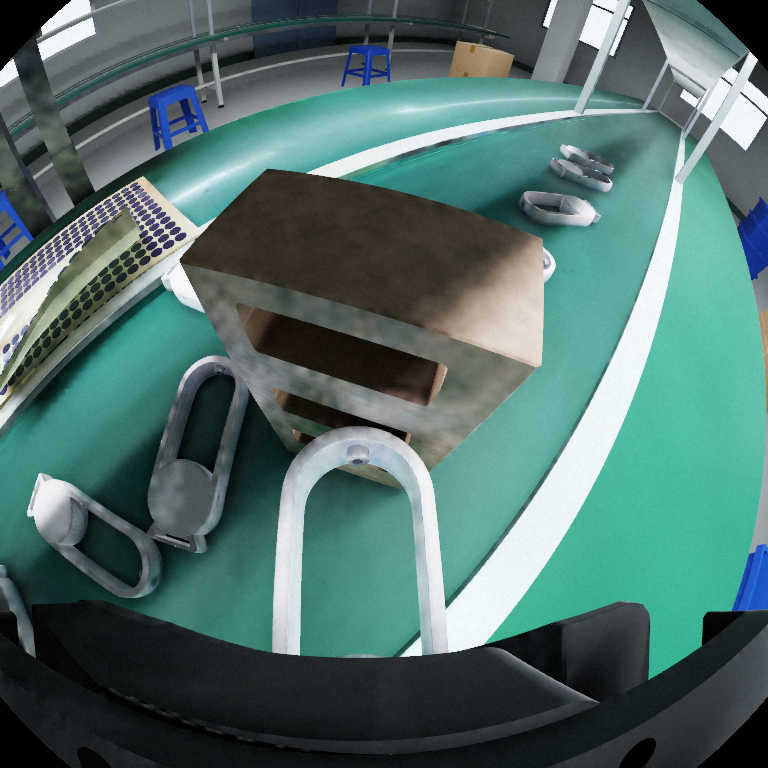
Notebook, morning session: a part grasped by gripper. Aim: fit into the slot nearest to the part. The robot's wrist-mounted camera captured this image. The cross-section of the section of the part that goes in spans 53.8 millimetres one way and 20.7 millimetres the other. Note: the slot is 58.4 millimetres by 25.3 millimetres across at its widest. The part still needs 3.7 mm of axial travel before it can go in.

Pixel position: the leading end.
(357,436)

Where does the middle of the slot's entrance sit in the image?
(339,421)

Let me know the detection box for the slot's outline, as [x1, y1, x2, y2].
[269, 385, 414, 451]

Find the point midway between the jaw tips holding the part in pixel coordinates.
(361,677)

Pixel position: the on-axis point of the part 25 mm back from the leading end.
(357,495)

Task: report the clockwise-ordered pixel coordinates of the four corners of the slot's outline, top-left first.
(269,385), (414,434), (403,451), (280,409)

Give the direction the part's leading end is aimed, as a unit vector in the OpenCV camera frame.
[-0.04, -0.79, 0.62]

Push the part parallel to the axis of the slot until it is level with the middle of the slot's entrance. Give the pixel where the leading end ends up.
(360,427)

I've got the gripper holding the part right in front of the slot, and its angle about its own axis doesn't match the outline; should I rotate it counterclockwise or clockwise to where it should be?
Rotate it 4° clockwise.

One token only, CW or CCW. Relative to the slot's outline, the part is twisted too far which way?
CCW

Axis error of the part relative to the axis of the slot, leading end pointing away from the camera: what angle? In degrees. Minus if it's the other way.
15

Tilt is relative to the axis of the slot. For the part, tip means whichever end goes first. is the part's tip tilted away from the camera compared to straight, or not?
yes

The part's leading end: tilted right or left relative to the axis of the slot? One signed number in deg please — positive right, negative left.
-16

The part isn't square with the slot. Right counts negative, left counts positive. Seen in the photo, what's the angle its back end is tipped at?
-16°
